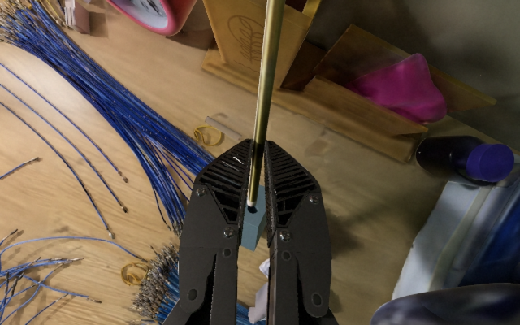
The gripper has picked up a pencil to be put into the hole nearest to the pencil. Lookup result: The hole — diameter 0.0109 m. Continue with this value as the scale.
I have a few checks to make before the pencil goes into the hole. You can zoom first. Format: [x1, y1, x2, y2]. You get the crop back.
[200, 140, 300, 240]
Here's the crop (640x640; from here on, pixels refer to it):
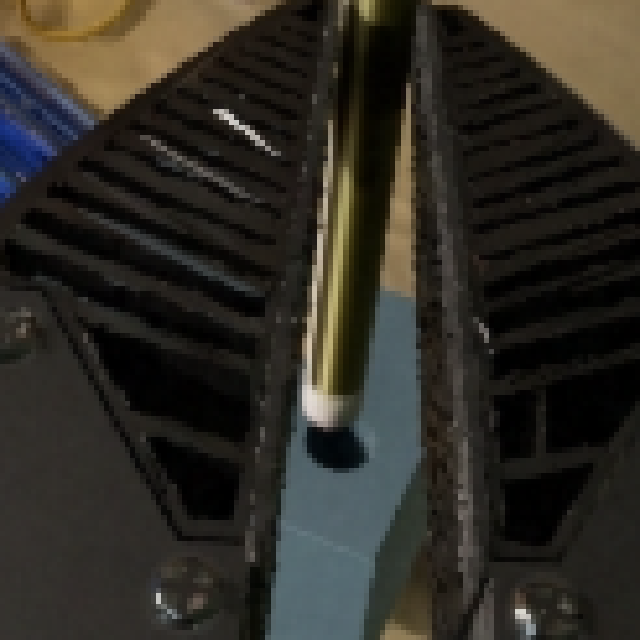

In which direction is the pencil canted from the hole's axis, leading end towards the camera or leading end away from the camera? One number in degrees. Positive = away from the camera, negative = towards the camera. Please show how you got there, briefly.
If it were straight, the pencil would be seen about 39° from end-on
It's seen about 42° from end-on
Its tail end leans 42 - 39 = 3° away from the camera, so its leading end points towards the camera
=> -3

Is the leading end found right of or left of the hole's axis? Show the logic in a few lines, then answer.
Leading end at (332, 409), hole at (340, 441)
Gap along the axis ≈ 9.5 mm
Pushed straight in, it lands at (327, 449)
Its miss has a component of 11.6 px left
Scale that way ≈ 6.68 px/mm
Offset = 11.6 / 6.68 = 1.7 mm
=> left

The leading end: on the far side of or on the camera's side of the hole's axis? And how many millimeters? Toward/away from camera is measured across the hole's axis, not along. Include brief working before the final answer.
Leading end at (332, 409), hole at (340, 441)
Gap along the axis ≈ 9.5 mm
Pushed straight in, it lands at (327, 449)
Its miss has a component of 9.4 px towards the camera
Scale that way ≈ 5.52 px/mm
Offset = 9.4 / 5.52 = 1.7 mm
=> 1.7 mm to the camera's side
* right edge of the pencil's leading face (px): (362, 412)
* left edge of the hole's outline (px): (304, 437)
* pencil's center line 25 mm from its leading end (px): (348, 279)
